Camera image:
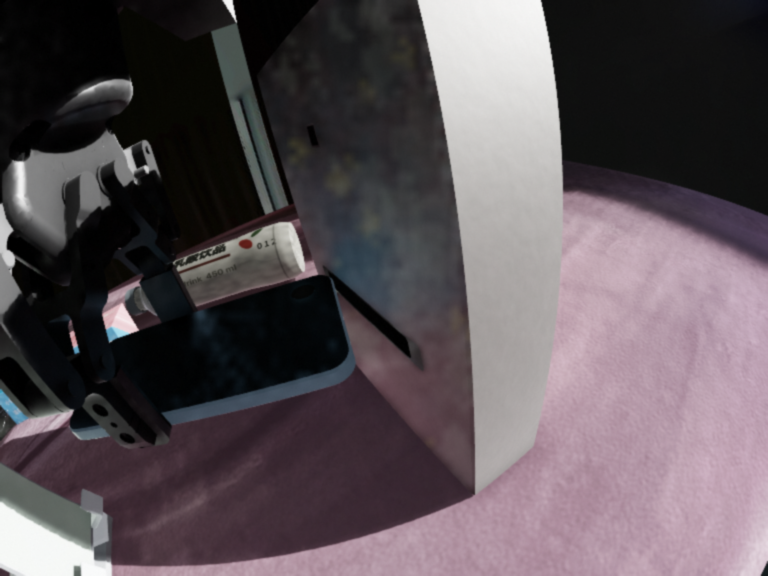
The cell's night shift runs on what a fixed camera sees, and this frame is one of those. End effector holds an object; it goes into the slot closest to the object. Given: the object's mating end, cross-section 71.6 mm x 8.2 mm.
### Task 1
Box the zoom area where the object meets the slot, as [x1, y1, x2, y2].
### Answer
[40, 90, 490, 540]
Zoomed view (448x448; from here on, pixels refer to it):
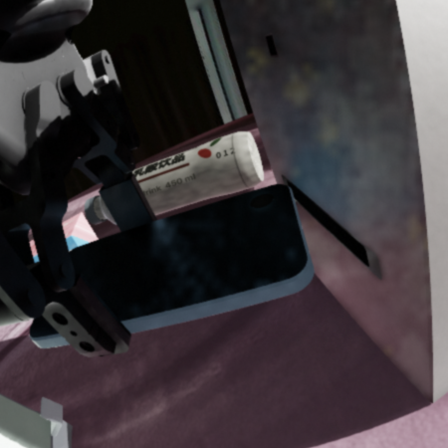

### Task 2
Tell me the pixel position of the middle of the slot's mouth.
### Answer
x=320, y=216

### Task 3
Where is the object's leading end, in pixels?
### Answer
x=301, y=223

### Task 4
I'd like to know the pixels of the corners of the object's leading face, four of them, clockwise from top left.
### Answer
x=289, y=183, x=293, y=196, x=317, y=278, x=312, y=263

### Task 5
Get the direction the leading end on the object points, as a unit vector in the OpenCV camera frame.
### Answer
[0.95, -0.28, 0.13]

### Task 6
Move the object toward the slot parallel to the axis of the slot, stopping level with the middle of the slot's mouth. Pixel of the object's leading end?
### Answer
x=317, y=215

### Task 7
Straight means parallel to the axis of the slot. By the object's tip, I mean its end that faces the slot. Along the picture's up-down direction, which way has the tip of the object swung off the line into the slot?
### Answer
Downward

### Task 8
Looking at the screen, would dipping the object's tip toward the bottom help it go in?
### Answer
No

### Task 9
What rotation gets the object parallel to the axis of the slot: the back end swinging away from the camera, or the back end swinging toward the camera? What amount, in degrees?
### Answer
12 degrees toward

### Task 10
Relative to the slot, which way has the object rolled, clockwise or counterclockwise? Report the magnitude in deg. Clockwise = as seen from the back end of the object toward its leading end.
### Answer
3 degrees clockwise

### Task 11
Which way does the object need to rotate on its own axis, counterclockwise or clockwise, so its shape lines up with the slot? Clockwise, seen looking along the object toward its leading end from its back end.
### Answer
Counterclockwise

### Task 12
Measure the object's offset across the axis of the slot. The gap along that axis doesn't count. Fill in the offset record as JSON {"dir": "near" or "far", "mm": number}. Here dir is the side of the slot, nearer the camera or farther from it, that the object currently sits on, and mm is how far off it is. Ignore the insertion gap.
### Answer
{"dir": "far", "mm": 3.9}

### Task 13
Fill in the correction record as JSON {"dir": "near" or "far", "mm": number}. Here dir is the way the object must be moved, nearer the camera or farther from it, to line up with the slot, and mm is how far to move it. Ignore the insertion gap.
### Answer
{"dir": "near", "mm": 3.9}

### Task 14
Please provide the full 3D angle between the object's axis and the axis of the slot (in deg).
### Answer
16
